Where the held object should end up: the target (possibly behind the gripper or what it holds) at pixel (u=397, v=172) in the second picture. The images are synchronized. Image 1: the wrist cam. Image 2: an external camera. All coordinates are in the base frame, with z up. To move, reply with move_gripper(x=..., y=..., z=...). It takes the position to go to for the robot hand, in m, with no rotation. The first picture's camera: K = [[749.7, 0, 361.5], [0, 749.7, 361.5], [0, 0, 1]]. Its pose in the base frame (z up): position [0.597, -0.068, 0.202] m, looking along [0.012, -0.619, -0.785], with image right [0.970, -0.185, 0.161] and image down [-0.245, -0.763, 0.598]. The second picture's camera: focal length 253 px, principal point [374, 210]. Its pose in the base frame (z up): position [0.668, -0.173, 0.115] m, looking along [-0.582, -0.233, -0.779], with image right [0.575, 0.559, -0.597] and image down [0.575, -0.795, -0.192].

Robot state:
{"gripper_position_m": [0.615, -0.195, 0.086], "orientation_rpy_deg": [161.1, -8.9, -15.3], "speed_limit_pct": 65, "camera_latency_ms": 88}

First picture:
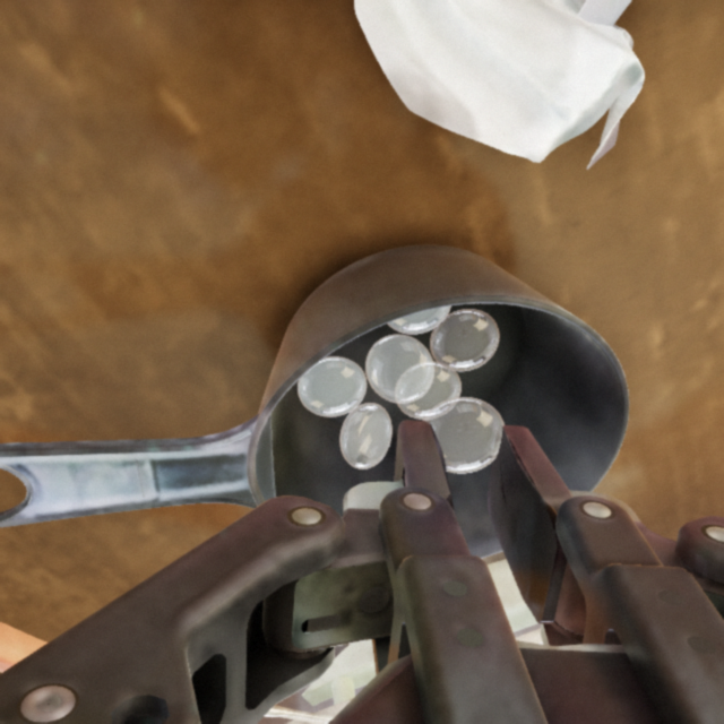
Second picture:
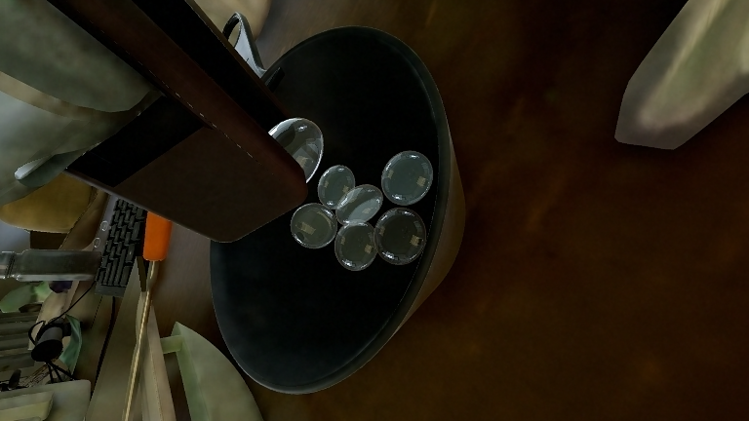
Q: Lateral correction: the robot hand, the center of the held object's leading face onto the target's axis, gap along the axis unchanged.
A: move_gripper(x=0.615, y=-0.185, z=0.086)
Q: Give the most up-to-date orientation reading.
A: [161.1, -8.9, -15.3]
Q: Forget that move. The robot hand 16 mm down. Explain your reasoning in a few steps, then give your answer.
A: Now at [0.615, -0.195, 0.086]
Move by [0.000, 0.000, -0.016]
x: 0.615 + 0.000 = 0.615
y: -0.195 + 0.000 = -0.195
z: 0.086 - 0.016 = 0.070
Answer: move_gripper(x=0.615, y=-0.195, z=0.070)
